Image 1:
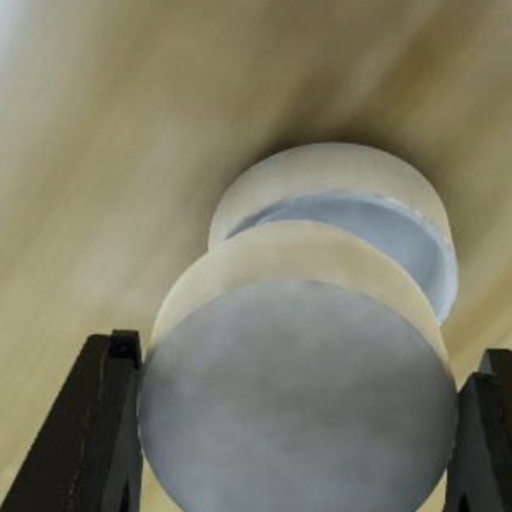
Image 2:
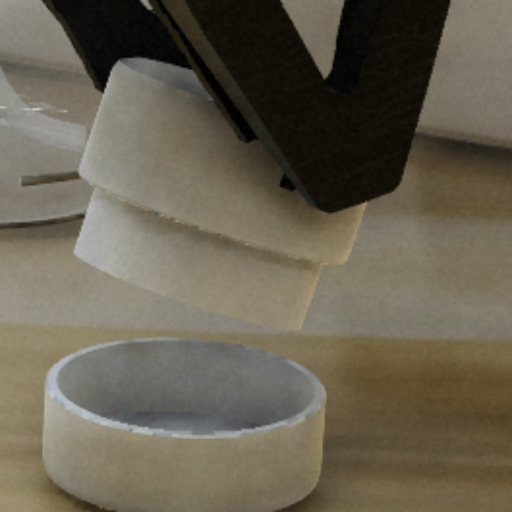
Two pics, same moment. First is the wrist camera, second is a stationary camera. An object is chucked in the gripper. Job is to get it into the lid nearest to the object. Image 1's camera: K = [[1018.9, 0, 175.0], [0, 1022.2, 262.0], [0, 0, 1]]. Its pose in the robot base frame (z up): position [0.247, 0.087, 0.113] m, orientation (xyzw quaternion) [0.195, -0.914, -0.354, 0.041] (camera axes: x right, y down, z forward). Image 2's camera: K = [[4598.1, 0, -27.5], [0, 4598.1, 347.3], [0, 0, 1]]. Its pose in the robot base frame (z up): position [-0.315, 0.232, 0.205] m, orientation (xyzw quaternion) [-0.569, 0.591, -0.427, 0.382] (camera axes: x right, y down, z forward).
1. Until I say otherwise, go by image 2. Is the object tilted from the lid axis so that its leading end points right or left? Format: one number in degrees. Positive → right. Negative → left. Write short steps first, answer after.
Leading end at x=187, y=289
10 mm back along its center line: x=213, y=210
If it were straight, that would be at x=191, y=210
The difference has a component of 22.4 px right
At about 8.37 px/mm, that's 22.4 / 8.37 = 2.7 mm
Its rear end leans asin(2.7 / 10) = 16° that way, so its leading end points left
Final answer: -16
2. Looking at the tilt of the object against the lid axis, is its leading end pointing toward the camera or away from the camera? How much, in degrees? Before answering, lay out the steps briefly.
If it were straight, the object would be seen about 71° from end-on
It's seen about 83° from end-on
Its rear end leans 83 - 71 = 12° away from the camera, so its leading end points toward the camera
Final answer: Toward, 12 degrees
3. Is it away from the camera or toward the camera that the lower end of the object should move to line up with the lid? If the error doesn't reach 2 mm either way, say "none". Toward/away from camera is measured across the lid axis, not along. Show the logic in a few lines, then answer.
Image 2: leading end at x=187, y=289, lid at x=185, y=385
Image 1: leading end at x=294, y=328, lid at x=330, y=290
Let g be the gap along the axis, d the offset away from image 2's camera, and s the offset to the right in image 2
s ≈ -0.4 mm
In image 2 it looks 11.5 mm out along the axis: 0.94 g + 0.35 d = 11.5
In image 1 it looks -4.8 mm across the axis (right is positive): -0.78 d + 0.62 s = -4.8
Solving: g = 10.1 mm, d = 5.8 mm
Final answer: Toward
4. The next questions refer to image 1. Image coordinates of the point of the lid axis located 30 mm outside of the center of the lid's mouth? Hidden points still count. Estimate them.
x=343, y=472
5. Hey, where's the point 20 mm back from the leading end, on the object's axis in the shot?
x=294, y=408
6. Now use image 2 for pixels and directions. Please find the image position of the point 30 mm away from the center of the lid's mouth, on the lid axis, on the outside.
x=198, y=146
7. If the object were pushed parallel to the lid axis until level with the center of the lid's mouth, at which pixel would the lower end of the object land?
x=183, y=367
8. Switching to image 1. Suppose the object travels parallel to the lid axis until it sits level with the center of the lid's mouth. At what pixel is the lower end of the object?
x=292, y=274
